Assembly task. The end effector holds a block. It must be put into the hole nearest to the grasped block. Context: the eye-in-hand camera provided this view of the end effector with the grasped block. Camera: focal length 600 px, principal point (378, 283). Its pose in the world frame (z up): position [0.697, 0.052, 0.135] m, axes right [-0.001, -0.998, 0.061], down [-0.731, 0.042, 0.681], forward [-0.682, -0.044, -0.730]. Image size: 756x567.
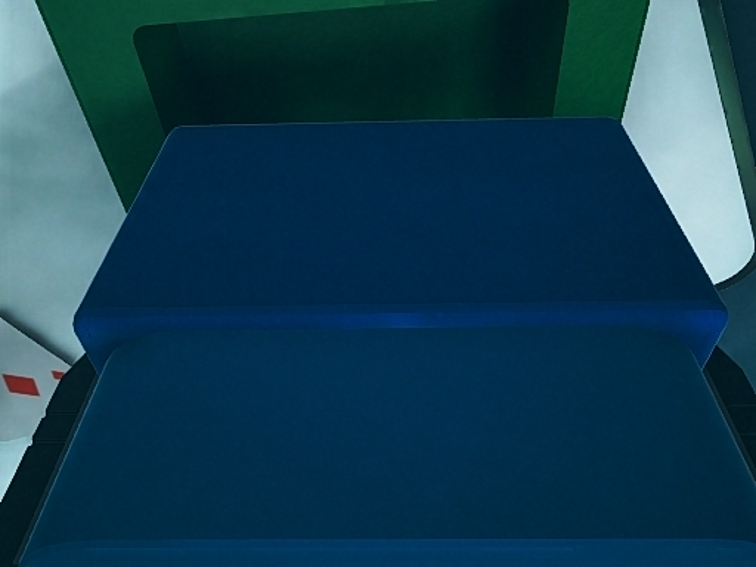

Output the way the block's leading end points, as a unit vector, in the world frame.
[0.01, -0.07, -1.00]

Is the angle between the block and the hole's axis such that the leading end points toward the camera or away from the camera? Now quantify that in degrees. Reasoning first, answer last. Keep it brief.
If it were straight, the block would be seen about 43° from end-on
It's seen about 43° from end-on
Its back end leans 43 - 43 = 0°
Answer: 0°

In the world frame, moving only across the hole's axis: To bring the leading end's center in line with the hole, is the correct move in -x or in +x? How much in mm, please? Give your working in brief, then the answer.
Move right ≈ -3.5 mm, along [0.08, -1.00, 0.00]
Move away from the camera ≈ -7.0 mm, along [-1.00, -0.08, 0.00]
x: -3.5 × 0.08 + -7.0 × -1.0 = 6.7 mm
Answer: +x, 6.7 mm

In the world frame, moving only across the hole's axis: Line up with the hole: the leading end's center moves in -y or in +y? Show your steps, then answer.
Move right ≈ -3.5 mm, along [0.08, -1.00, 0.00]
Move away from the camera ≈ -7.0 mm, along [-1.00, -0.08, 0.00]
y: -3.5 × -1.0 + -7.0 × -0.08 = 4.1 mm
Answer: +y

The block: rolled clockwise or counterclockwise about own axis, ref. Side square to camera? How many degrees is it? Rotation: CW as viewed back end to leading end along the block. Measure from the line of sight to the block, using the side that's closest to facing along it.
0°

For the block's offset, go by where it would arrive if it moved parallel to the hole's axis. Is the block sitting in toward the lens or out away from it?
out

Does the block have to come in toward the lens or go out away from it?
in

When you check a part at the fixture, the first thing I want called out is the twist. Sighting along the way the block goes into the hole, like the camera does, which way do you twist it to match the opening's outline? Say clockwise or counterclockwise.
counterclockwise

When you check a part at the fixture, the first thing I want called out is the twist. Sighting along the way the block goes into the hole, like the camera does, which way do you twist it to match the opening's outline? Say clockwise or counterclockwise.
counterclockwise

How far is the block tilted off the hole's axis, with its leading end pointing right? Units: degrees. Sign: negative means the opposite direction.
4

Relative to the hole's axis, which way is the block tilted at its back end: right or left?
left

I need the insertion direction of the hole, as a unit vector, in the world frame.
[0.00, 0.00, -1.00]
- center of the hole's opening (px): (366, 192)
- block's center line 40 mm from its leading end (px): (398, 497)
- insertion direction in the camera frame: [-0.06, -0.68, 0.73]
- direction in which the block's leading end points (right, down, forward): [0.01, -0.69, 0.73]
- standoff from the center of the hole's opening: 17.6 mm
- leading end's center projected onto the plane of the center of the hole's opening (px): (387, 220)
